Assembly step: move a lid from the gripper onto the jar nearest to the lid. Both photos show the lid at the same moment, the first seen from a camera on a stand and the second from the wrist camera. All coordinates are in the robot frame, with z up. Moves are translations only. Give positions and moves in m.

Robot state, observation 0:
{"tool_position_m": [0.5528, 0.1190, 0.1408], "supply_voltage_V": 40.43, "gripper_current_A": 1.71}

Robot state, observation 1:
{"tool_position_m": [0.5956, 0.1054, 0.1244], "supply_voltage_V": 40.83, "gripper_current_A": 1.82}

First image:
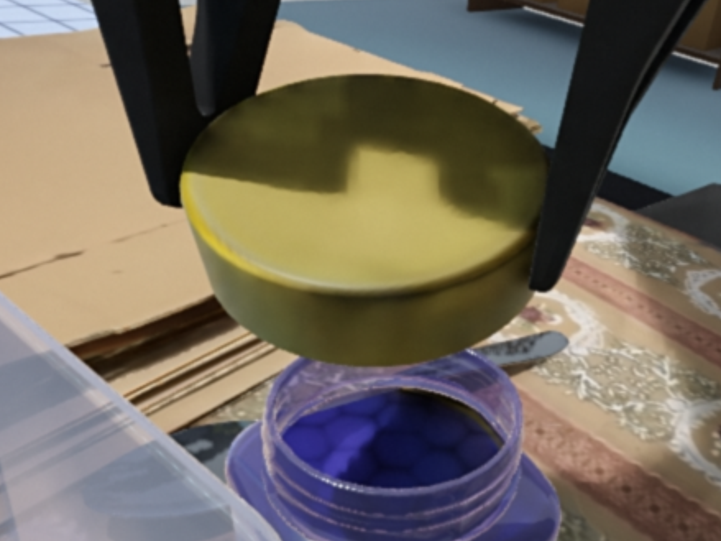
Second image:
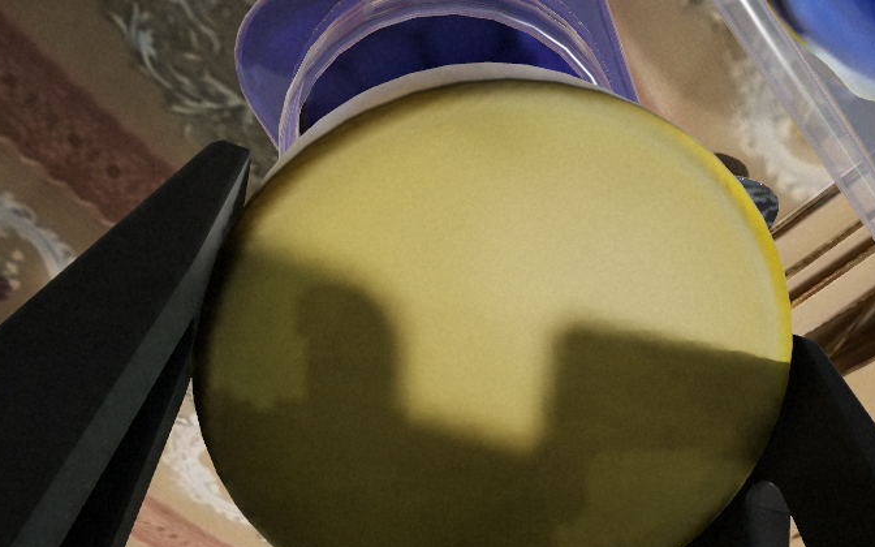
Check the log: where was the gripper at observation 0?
[0.5528, 0.1190, 0.1408]

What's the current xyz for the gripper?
[0.5956, 0.1054, 0.1244]
